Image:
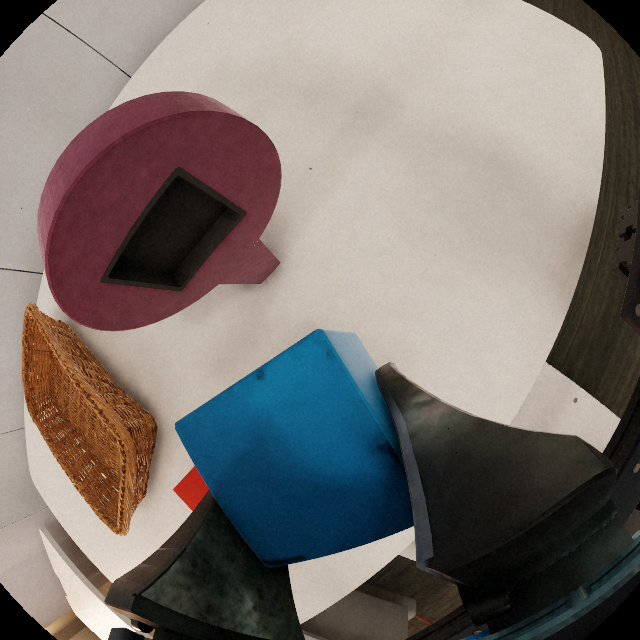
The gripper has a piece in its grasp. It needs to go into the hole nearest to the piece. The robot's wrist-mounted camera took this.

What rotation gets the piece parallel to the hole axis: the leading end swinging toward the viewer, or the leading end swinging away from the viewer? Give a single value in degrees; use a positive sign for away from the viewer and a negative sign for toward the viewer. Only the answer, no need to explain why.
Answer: 0

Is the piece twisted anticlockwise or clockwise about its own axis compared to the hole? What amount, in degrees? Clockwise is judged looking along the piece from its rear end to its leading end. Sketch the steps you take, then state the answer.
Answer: Across its leading end, its midline runs from (219, 407) to (342, 329)
Matched to the hole, that would run from (220, 407) to (342, 329)
So it's rolled about 1° clockwise
Final answer: 1° clockwise

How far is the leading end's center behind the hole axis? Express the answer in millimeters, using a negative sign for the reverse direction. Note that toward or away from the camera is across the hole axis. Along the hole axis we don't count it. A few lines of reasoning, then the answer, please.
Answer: Leading end at (274, 373), hole at (178, 241)
Gap along the axis ≈ 78.4 mm
Pushed straight in, it lands at (156, 219)
Its miss has a component of 30.4 px toward the viewer
Scale that way ≈ 1.45 px/mm
Offset = 30.4 / 1.45 = 21.0 mm
Final answer: -21.0

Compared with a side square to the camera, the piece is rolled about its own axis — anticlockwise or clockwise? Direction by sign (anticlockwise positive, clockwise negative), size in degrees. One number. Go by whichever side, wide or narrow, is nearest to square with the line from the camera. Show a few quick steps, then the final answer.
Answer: Across its leading end, its midline runs from (219, 407) to (342, 329)
Square to the camera, that would run from (205, 411) to (342, 333)
So it's rolled about 25° anticlockwise
Final answer: +25

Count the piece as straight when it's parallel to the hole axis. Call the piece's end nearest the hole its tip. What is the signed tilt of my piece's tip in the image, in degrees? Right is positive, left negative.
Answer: 11°

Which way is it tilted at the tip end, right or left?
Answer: right

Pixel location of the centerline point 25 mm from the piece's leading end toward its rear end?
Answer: (316, 442)

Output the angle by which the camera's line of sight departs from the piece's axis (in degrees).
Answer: 83

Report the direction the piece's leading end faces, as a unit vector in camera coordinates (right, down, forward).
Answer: [-0.52, -0.83, 0.19]

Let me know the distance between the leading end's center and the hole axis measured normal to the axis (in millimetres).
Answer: 21.0
